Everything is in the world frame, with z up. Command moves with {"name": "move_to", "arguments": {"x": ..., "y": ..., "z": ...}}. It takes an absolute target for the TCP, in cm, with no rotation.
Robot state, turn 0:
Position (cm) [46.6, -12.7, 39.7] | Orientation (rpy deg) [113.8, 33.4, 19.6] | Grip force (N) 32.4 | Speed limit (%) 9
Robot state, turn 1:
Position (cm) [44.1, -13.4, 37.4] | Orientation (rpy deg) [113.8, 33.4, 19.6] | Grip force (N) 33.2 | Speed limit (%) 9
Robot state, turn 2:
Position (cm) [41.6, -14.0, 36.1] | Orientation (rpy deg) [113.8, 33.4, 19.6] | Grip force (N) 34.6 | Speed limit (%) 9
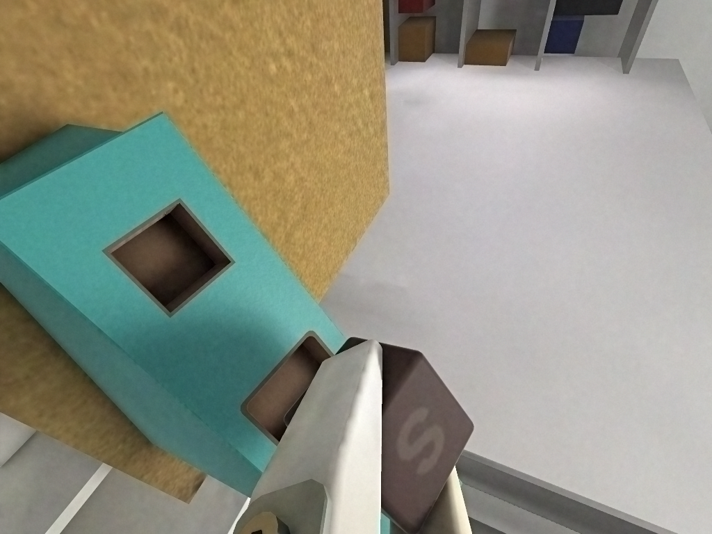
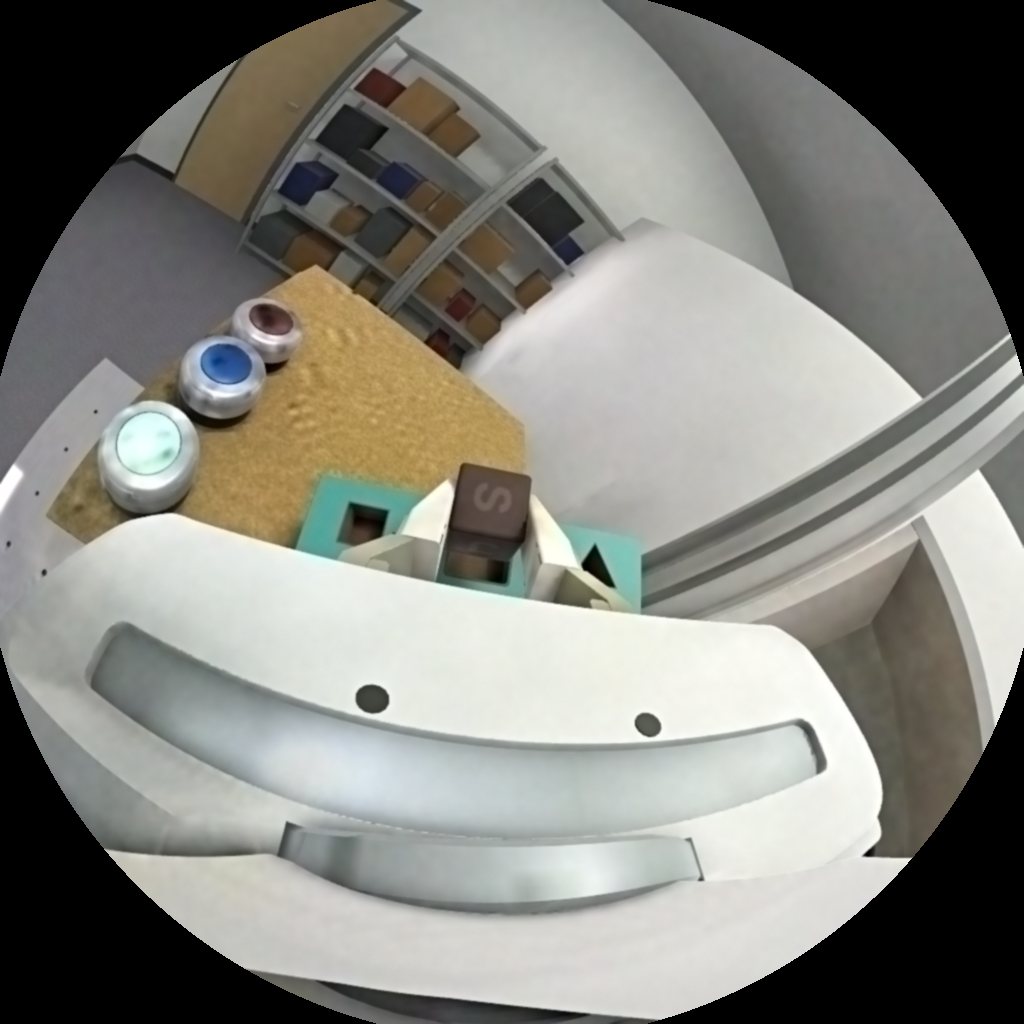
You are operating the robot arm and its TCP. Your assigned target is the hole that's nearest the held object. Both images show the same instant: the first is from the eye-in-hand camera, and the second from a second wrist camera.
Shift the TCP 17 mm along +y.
{"name": "move_to", "arguments": {"x": 41.6, "y": -12.3, "z": 36.1}}
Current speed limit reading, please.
9%
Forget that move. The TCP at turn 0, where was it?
[46.6, -12.7, 39.7]
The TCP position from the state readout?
[41.6, -14.0, 36.1]
